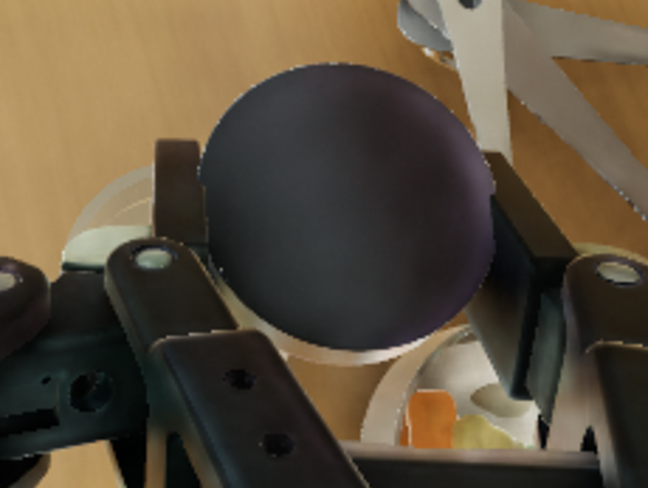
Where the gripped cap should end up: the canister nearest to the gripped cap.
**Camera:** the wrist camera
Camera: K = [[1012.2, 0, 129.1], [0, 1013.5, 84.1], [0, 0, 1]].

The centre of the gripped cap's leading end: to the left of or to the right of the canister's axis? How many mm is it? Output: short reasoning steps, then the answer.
Bottom at (332, 221), canister at (179, 273)
Gap along the axis ≈ 7.3 mm
Pushed straight on, it lands at (326, 235)
Its miss has a component of 131.3 px to the right
Scale that way ≈ 6.28 px/mm
Offset = 131.3 / 6.28 = 20.9 mm
Final answer: 20.9 mm right

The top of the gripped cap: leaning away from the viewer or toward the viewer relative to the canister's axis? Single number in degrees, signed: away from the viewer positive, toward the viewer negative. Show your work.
If it were straight, the gripped cap would be seen about 21° from end-on
It's seen about 20° from end-on
Its top leans 21 - 20 = 1° toward the viewer, so its bottom points away from the viewer
Final answer: -1

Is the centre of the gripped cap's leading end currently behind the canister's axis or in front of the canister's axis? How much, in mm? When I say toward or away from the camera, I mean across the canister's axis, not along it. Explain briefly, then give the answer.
Bottom at (332, 221), canister at (179, 273)
Gap along the axis ≈ 7.3 mm
Pushed straight on, it lands at (326, 235)
Its miss has a component of 77.8 px away from the viewer
Scale that way ≈ 5.97 px/mm
Offset = 77.8 / 5.97 = 13.0 mm
Final answer: 13.0 mm behind

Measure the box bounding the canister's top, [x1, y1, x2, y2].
[61, 163, 298, 395]

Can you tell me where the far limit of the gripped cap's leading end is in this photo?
(362, 97)

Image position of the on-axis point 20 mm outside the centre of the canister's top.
(181, 235)

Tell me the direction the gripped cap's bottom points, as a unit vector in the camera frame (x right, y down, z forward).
[0.01, 0.42, 0.91]
